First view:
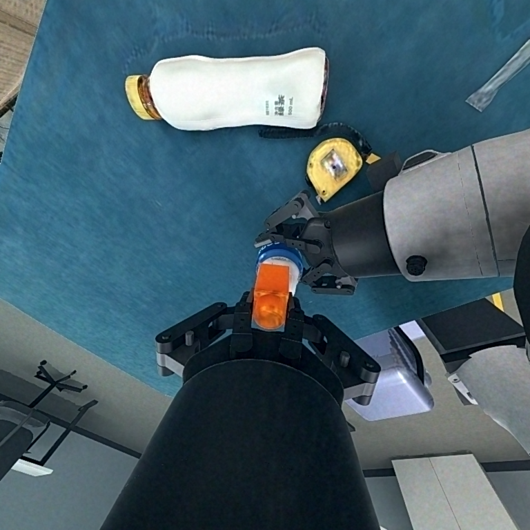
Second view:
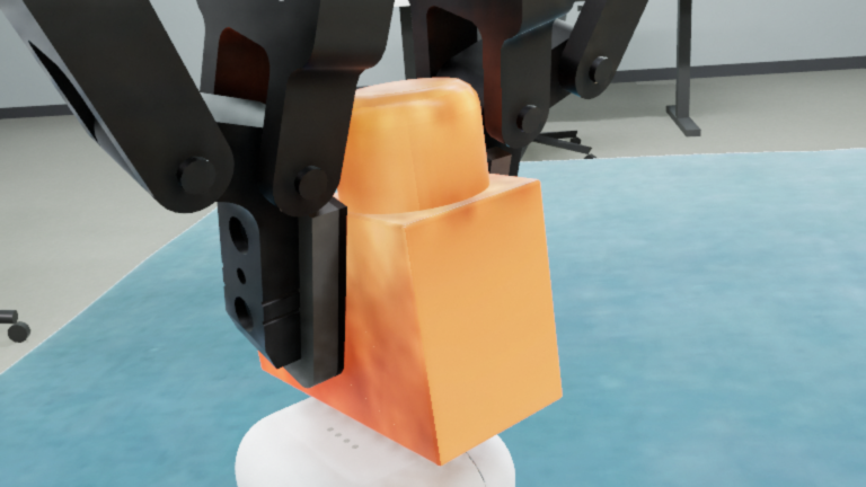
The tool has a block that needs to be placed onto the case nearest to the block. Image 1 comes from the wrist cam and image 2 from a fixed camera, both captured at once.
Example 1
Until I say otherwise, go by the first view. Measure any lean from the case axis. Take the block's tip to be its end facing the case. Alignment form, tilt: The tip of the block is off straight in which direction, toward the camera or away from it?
The tip is off straight by 4° toward the camera.

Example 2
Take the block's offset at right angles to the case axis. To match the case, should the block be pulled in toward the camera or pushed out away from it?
Pushed out

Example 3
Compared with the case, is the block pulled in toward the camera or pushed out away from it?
Pulled in

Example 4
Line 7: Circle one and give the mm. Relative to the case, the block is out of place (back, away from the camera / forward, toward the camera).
Forward, toward the camera, 5 mm

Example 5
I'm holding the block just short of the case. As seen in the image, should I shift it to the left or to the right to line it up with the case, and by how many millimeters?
To the right, 6 mm

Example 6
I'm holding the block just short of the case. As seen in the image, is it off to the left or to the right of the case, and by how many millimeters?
To the left, 6 mm

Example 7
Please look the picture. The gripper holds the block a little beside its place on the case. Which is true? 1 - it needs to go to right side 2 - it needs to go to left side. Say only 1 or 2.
1
